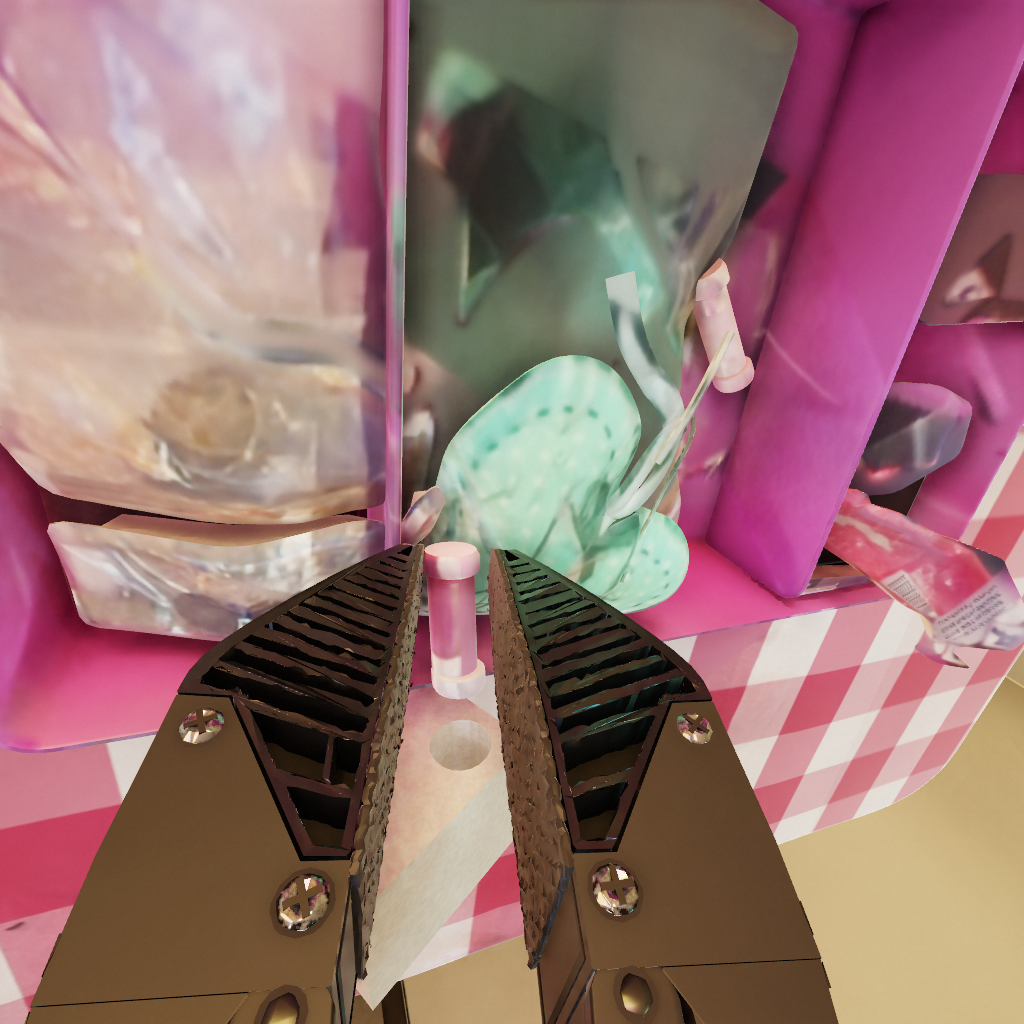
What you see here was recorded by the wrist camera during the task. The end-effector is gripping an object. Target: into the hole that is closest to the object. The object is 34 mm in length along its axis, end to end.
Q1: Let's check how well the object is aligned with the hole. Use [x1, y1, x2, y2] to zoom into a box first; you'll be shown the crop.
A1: [330, 500, 640, 810]
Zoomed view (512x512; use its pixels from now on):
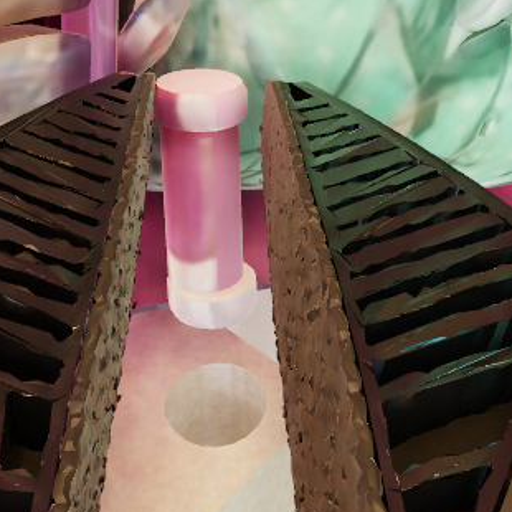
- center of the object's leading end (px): [212, 306]
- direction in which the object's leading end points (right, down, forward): [-0.02, 0.97, 0.23]
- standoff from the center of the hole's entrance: 19 mm
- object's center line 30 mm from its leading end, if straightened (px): [207, 132]
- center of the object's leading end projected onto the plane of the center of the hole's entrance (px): [216, 400]
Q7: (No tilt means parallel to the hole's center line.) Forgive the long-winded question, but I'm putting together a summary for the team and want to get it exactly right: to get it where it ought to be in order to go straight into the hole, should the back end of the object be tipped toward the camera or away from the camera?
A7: Toward
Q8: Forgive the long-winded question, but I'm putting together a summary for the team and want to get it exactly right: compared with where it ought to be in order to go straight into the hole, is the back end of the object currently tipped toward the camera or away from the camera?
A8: Away
